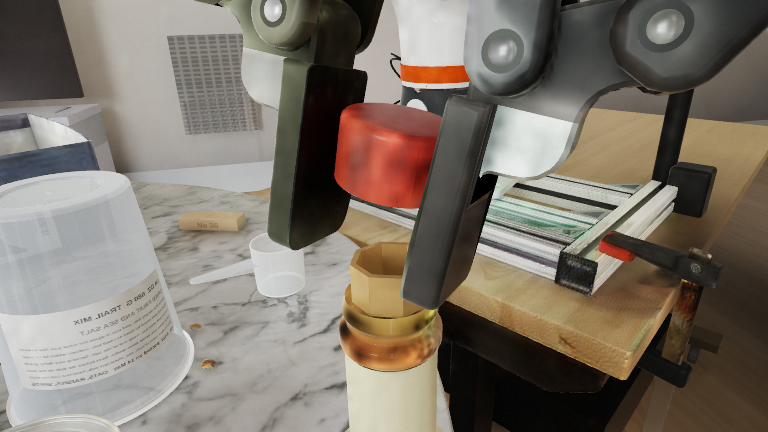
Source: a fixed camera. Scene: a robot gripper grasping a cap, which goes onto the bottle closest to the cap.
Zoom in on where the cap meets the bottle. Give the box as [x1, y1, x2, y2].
[220, 90, 510, 380]
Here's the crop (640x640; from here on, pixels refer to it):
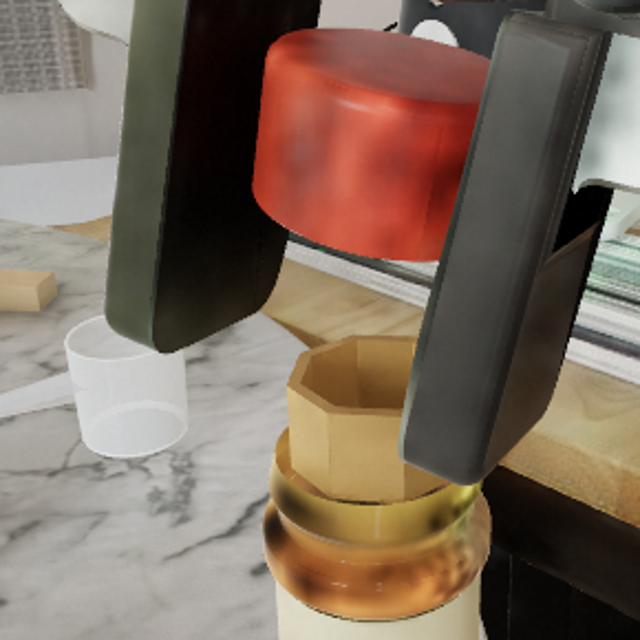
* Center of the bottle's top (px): (376, 372)
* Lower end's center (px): (378, 204)
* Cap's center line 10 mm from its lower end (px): (397, 103)
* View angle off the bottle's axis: 62 deg
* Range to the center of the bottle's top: 11.0 cm
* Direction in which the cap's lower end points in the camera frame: [-0.17, 0.88, 0.44]
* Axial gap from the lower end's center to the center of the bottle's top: 20.7 mm
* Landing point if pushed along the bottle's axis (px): (382, 394)
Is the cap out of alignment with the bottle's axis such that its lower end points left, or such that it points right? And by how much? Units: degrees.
11 deg left
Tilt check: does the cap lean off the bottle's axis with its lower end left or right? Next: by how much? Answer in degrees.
11 deg left
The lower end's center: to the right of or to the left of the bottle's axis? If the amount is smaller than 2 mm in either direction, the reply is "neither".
neither
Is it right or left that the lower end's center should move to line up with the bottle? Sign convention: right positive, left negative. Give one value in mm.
-0.6
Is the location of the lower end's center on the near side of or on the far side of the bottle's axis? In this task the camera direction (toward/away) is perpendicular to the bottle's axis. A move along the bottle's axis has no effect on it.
Near side
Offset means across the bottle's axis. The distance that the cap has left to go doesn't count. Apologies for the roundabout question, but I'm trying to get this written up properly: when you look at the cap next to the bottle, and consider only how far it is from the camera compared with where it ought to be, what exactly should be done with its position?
Move it farther from the camera
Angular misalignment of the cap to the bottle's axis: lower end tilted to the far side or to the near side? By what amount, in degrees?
4 deg to the far side
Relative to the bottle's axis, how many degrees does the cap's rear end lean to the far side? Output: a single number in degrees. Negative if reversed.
-4
